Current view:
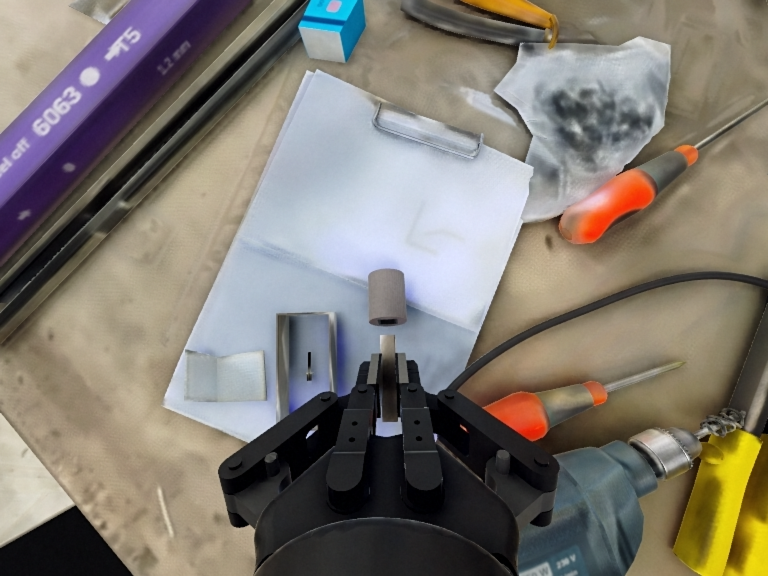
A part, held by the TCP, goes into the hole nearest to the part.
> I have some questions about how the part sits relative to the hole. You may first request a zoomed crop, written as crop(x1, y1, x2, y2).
crop(320, 290, 430, 400)
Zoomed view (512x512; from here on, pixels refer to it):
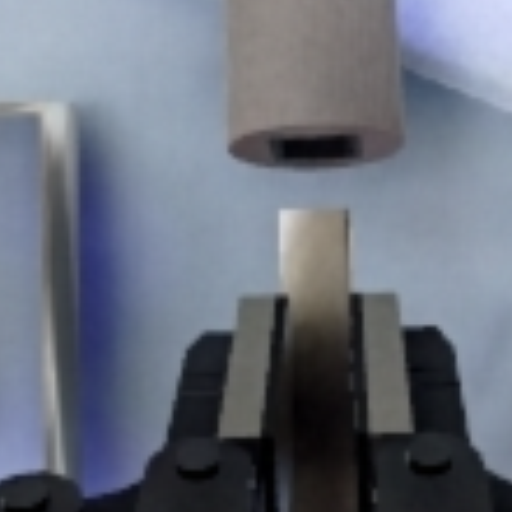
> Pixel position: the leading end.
(316, 216)
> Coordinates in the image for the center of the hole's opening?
(315, 148)
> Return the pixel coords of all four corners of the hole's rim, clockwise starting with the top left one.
(275, 139), (351, 136), (354, 155), (282, 159)
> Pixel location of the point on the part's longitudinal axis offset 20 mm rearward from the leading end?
(320, 353)
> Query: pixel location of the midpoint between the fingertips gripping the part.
(321, 379)
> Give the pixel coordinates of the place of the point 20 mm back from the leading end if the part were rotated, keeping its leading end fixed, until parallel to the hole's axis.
(320, 353)
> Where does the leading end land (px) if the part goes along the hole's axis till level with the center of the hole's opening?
(313, 144)
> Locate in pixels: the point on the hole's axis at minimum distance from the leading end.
(318, 219)
